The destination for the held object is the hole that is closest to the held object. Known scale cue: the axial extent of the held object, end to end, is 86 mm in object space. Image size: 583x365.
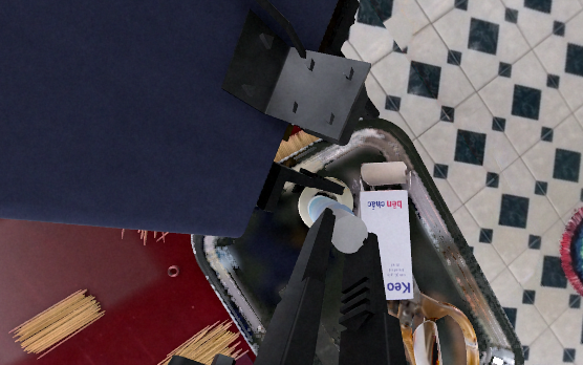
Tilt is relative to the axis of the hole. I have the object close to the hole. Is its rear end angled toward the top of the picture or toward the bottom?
Bottom
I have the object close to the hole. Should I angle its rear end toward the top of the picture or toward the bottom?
Top
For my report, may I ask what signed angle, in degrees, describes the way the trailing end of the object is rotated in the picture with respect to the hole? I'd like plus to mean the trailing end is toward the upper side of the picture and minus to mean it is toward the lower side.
-6.9°
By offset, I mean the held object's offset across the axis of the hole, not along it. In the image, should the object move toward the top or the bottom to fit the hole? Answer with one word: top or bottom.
top
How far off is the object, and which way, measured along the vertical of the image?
2.9 mm toward the bottom
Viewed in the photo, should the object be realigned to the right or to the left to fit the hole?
Right
